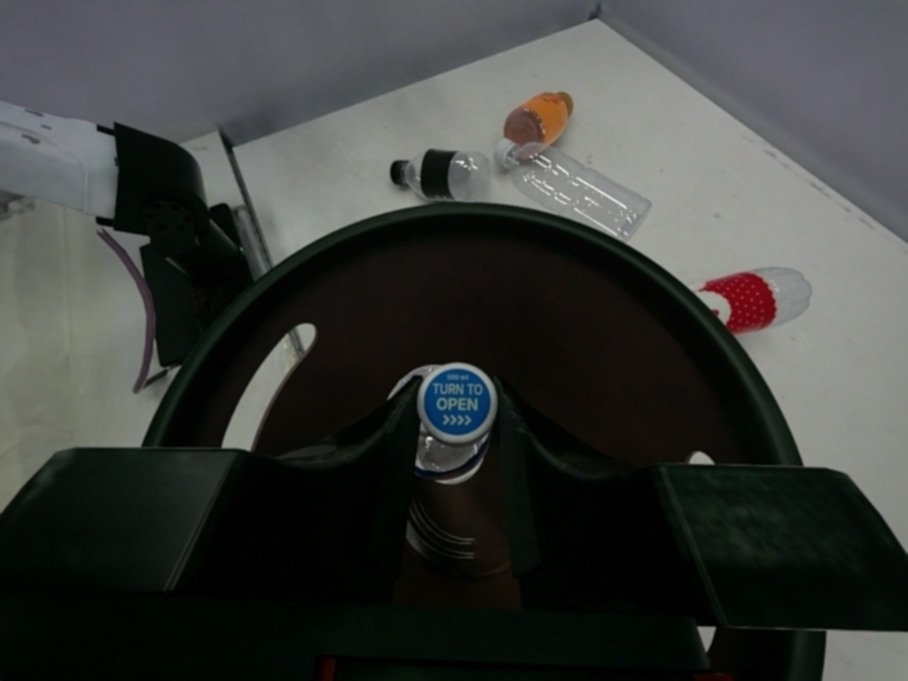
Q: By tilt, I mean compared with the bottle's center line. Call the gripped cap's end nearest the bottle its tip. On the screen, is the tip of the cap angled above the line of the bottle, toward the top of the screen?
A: Yes

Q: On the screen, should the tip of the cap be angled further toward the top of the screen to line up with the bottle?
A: No

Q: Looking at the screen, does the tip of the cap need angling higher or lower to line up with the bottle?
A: Lower

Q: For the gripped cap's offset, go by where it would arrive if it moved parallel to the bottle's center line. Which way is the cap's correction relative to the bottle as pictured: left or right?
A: Left

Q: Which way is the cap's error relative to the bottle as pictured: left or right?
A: Right

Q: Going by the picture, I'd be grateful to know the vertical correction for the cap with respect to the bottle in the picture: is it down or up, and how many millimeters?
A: Up, 7.0 mm

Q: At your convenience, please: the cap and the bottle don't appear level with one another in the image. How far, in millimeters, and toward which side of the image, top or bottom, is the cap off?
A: Toward the bottom, 7.0 mm
